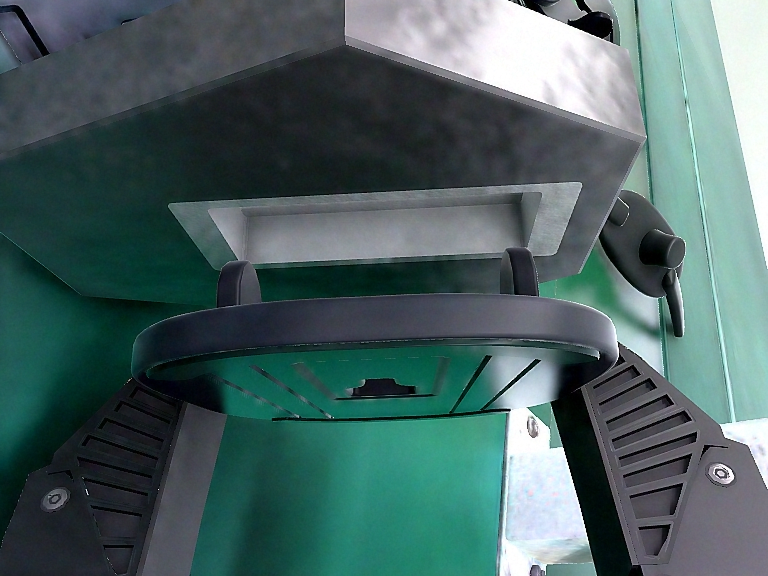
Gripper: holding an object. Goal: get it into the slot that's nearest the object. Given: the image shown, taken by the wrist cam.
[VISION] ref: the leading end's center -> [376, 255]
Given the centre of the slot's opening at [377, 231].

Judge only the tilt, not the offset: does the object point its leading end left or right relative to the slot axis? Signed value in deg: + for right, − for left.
-1.1

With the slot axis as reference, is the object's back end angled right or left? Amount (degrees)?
1.1° right

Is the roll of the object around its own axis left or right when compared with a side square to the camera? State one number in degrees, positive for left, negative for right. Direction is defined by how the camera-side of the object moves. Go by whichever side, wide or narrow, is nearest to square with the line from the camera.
2.4

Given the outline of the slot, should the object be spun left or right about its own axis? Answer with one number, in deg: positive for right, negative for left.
-1.4

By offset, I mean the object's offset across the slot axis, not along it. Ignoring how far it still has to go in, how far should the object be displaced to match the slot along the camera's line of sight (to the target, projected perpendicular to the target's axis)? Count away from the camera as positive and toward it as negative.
+2.7 mm

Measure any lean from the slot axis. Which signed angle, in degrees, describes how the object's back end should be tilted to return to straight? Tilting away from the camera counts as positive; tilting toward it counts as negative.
-7.5°

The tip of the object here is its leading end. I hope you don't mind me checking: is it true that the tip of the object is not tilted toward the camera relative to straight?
No

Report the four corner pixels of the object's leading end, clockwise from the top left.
[225, 255], [528, 241], [520, 255], [237, 269]

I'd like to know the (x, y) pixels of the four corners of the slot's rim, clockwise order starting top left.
[205, 208], [543, 191], [526, 251], [241, 264]

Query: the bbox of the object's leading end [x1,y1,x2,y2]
[225, 241, 528, 269]

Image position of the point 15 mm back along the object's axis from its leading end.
[379, 323]

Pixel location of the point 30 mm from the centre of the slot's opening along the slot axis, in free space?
[379, 360]

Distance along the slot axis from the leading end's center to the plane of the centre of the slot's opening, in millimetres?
7.3 mm

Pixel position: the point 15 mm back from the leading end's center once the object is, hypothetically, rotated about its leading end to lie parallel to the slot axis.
[377, 321]

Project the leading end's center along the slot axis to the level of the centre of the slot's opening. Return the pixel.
[376, 225]
